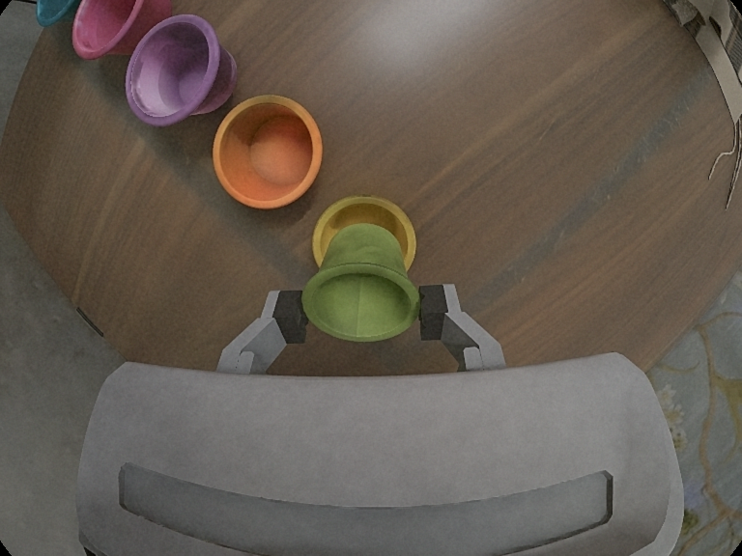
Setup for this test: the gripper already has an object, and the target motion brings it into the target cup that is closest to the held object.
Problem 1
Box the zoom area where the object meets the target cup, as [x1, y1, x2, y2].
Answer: [270, 170, 440, 340]
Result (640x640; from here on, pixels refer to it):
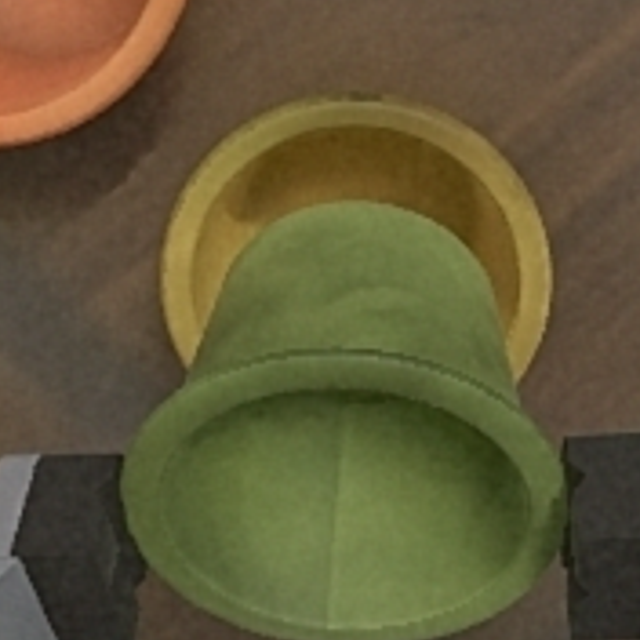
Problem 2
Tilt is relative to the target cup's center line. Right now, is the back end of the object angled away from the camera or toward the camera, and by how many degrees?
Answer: Away from the camera, 19 degrees
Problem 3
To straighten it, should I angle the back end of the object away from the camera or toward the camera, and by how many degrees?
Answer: Toward the camera, 19 degrees
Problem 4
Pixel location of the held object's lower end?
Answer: (357, 310)
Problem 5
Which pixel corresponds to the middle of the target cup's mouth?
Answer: (354, 291)
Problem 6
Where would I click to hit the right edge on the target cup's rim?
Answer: (520, 304)
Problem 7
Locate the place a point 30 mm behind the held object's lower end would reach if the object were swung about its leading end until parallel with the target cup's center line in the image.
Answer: (351, 403)
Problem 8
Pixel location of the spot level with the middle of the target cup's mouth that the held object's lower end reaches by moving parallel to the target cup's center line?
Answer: (359, 289)
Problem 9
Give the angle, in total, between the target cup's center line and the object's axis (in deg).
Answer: 19 degrees
